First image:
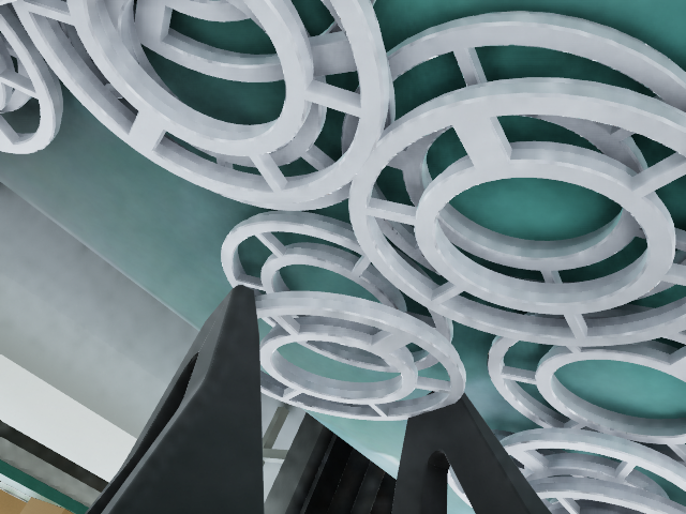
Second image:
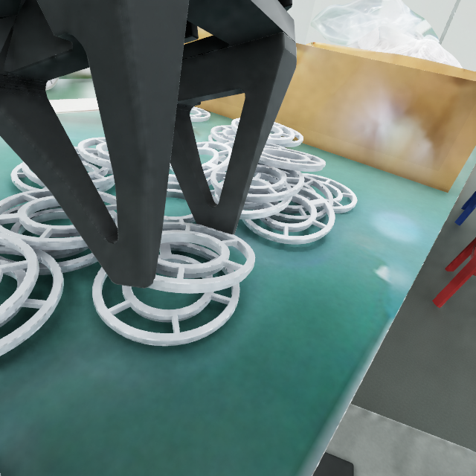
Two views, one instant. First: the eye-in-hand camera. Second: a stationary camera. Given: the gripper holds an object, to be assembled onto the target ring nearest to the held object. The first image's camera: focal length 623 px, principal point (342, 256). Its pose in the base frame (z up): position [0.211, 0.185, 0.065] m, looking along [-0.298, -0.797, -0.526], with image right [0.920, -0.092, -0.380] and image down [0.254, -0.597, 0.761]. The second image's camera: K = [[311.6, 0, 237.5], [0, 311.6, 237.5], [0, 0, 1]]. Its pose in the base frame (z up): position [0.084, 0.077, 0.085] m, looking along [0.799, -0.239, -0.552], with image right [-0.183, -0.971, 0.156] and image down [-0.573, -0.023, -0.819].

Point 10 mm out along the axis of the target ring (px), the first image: (311, 345)
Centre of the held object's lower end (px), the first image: (339, 353)
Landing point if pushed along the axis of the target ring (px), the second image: (182, 272)
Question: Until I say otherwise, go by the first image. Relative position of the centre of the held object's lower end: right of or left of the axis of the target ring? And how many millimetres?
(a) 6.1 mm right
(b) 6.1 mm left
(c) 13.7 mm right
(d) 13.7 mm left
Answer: a
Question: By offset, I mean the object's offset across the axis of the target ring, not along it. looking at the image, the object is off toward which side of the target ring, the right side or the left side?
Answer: the right side
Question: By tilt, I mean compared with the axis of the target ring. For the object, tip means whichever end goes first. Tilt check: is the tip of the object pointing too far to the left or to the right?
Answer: left
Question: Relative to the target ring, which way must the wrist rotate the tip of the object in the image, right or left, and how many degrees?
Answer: Right, 12.1 degrees
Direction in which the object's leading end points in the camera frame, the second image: [-0.14, 0.92, 0.36]
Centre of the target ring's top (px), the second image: (170, 281)
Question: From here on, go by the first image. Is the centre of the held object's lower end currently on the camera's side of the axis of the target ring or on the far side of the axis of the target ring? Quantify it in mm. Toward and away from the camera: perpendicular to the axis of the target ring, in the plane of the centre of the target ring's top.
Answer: Far side, 3.2 mm
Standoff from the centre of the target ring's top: 7.5 mm
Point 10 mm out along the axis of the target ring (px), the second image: (171, 260)
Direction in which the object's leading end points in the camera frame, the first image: [0.17, -0.82, 0.55]
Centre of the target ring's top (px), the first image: (330, 306)
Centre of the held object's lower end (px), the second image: (183, 257)
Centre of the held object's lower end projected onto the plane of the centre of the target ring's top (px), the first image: (353, 324)
